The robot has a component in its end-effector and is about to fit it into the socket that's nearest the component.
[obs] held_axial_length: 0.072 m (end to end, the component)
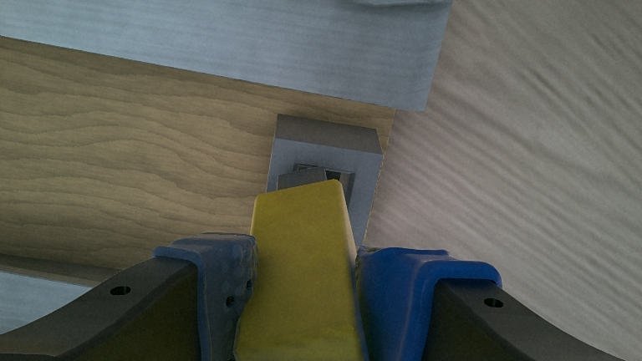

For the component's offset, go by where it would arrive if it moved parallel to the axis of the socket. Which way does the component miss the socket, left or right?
left
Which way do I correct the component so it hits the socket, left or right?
right
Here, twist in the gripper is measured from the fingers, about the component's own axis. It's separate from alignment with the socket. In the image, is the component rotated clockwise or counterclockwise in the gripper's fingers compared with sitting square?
counterclockwise
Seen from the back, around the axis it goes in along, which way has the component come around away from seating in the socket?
Counterclockwise
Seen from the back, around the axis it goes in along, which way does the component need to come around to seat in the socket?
Clockwise
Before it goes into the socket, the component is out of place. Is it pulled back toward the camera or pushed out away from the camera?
Pulled back
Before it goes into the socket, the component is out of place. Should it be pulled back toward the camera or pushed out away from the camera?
Pushed out
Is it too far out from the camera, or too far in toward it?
Too far in toward the camera, 2.9 mm.
